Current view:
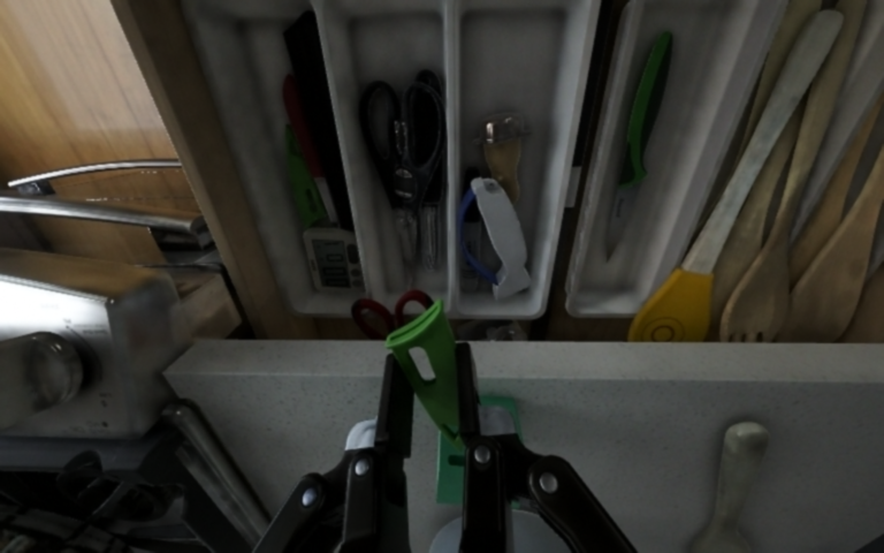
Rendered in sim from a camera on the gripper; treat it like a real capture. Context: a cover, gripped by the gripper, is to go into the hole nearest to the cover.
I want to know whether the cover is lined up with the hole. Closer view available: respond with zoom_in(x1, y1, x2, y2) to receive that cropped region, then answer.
zoom_in(390, 380, 510, 500)
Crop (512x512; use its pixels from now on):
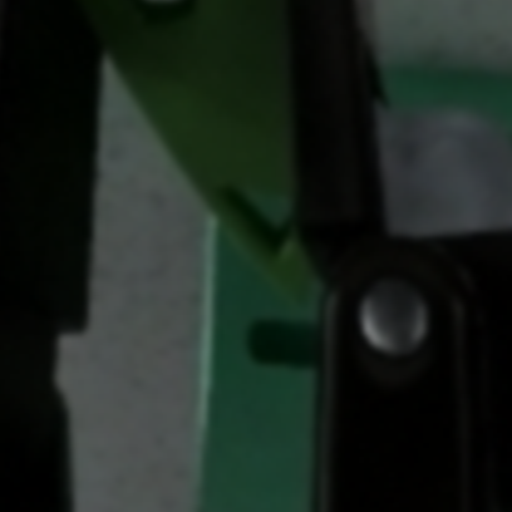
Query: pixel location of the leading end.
x=299, y=292
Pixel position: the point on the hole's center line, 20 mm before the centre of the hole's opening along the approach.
x=313, y=261
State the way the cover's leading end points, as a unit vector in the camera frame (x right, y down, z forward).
[0.19, 0.83, 0.53]
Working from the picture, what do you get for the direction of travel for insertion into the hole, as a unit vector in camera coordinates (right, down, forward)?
[-0.05, 0.87, 0.49]
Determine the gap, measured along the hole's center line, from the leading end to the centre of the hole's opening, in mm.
18
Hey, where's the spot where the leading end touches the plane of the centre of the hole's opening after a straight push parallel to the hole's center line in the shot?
x=288, y=367
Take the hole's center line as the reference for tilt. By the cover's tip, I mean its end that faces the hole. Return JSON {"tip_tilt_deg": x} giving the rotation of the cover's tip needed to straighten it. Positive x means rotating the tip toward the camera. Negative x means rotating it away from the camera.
{"tip_tilt_deg": 6.1}
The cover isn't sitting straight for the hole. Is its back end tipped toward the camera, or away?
Toward
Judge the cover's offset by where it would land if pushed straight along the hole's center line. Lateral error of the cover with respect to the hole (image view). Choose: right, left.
Left
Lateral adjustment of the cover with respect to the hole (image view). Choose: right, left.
Right
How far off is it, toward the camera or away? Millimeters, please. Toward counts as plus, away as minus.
+4 mm
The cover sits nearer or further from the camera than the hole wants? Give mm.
Nearer, 4 mm.
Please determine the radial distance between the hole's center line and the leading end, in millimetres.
4
